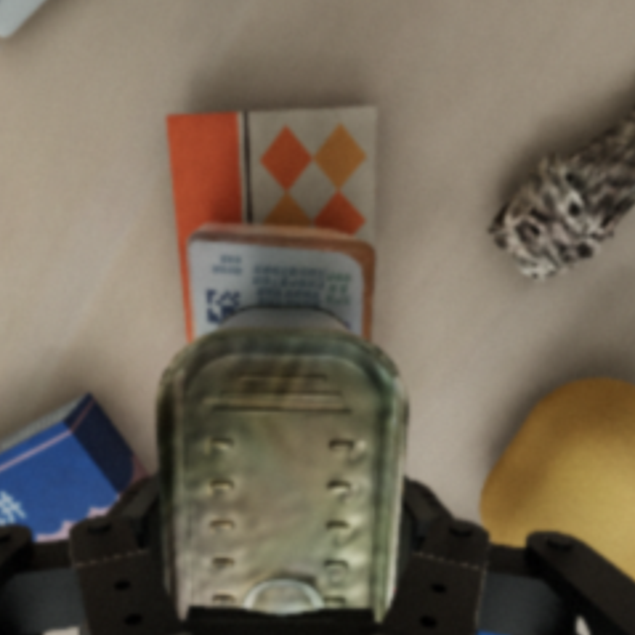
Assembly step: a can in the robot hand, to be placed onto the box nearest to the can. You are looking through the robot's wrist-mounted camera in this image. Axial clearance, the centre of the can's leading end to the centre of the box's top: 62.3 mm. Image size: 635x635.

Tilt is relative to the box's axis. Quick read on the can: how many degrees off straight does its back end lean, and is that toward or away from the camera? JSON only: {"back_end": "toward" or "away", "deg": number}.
{"back_end": "toward", "deg": 7}

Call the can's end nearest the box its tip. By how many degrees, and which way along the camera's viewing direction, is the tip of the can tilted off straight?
7° away from the camera

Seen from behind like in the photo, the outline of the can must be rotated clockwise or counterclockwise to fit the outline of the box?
counterclockwise

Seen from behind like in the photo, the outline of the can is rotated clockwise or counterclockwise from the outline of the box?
clockwise
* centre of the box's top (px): (280, 378)
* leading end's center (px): (281, 431)
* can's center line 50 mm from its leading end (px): (280, 486)
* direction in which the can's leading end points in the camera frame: [0.00, -0.27, 0.96]
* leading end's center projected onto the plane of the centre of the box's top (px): (281, 377)
